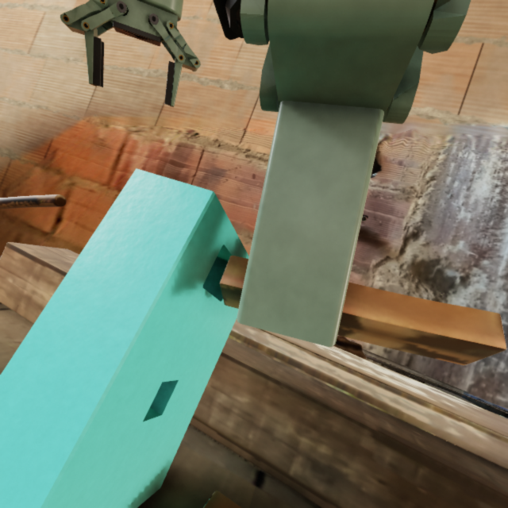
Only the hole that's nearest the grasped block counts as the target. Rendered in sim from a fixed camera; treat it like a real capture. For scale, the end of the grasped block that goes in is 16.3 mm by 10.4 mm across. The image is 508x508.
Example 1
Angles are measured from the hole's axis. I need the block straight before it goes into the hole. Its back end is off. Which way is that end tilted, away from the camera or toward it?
Away from the camera.
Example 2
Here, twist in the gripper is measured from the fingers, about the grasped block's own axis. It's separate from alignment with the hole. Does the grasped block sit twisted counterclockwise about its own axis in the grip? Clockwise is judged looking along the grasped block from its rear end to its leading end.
No
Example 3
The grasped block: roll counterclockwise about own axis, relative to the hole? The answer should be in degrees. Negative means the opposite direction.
-14
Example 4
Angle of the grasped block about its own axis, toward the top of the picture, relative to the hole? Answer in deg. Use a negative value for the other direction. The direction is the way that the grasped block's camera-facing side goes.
14
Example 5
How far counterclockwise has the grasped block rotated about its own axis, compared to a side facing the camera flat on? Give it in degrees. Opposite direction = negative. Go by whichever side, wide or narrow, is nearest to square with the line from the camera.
-25
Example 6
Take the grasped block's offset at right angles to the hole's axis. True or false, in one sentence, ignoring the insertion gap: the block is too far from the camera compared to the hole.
False, it is not too far from the camera.
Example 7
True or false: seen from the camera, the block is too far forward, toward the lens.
True
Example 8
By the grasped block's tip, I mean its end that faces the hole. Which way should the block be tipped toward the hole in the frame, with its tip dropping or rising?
rising
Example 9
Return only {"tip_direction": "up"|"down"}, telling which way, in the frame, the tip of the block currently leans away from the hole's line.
{"tip_direction": "down"}
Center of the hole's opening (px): (222, 275)
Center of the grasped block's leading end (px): (225, 280)
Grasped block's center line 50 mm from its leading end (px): (393, 321)
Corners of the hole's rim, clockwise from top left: (223, 243), (238, 265), (221, 302), (201, 287)
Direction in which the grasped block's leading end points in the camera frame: [-0.96, -0.21, 0.20]
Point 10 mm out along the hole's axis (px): (247, 285)
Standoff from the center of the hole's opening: 6 mm
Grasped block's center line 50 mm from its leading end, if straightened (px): (391, 347)
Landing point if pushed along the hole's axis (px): (210, 274)
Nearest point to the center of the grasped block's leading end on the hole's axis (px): (236, 280)
